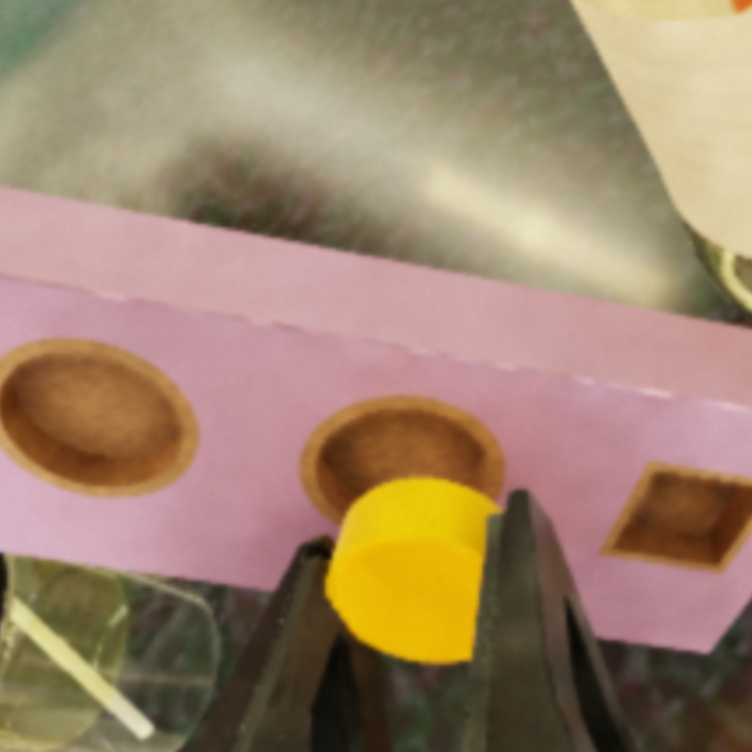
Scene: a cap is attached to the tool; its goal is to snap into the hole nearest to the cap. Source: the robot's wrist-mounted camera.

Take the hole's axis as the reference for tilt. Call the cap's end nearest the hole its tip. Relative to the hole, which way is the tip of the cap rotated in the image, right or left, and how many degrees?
Right, 8 degrees

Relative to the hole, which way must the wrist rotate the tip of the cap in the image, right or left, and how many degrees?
Left, 8 degrees

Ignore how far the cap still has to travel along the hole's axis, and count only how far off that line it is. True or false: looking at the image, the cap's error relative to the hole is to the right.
True

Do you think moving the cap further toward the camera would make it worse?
Yes

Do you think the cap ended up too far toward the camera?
Yes
